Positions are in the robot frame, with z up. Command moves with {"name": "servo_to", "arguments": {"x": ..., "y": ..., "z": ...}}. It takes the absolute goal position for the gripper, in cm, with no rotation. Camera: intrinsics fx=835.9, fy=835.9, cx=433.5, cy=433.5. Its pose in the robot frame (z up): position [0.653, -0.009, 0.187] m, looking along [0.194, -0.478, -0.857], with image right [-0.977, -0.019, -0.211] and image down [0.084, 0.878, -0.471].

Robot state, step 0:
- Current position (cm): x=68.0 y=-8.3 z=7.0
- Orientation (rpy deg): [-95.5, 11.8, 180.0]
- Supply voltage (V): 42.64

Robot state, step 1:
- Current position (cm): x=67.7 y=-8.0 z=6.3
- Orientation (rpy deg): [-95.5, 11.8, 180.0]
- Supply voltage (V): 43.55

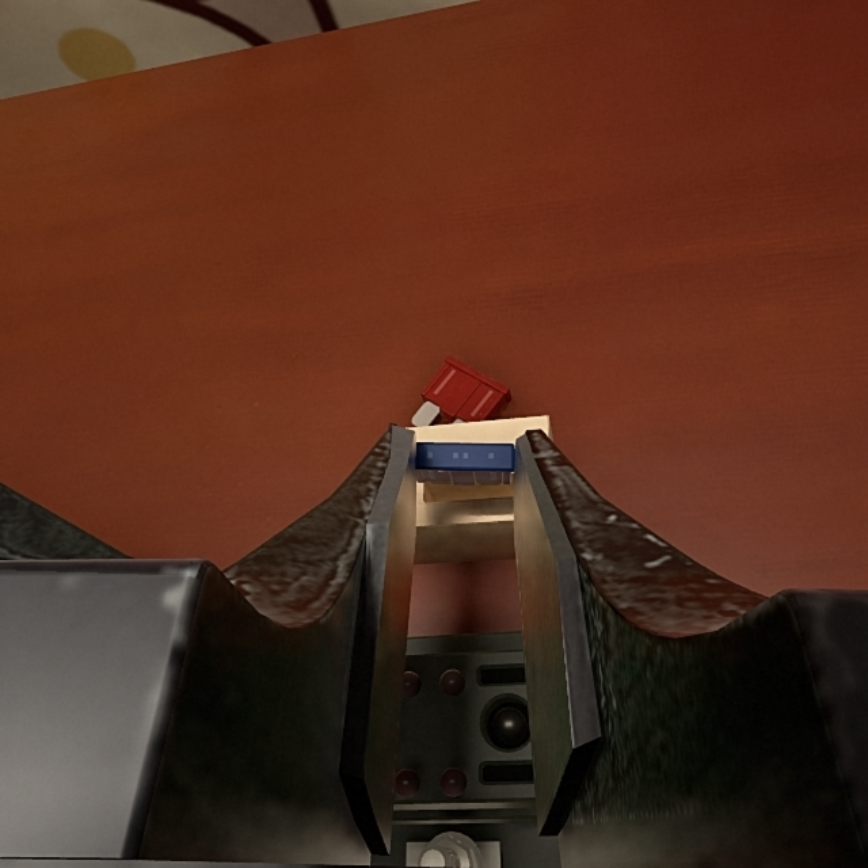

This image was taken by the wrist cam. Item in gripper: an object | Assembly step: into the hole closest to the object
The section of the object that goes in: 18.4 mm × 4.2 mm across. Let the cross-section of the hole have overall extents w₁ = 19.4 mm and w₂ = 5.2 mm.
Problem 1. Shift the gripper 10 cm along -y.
{"name": "servo_to", "arguments": {"x": 67.7, "y": -18.0, "z": 6.3}}
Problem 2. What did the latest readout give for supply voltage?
43.55 V
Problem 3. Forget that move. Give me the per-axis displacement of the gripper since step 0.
x=-0.3 y=0.3 z=-0.7
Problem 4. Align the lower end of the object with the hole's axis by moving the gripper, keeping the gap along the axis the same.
{"name": "servo_to", "arguments": {"x": 67.7, "y": -8.0, "z": 6.3}}
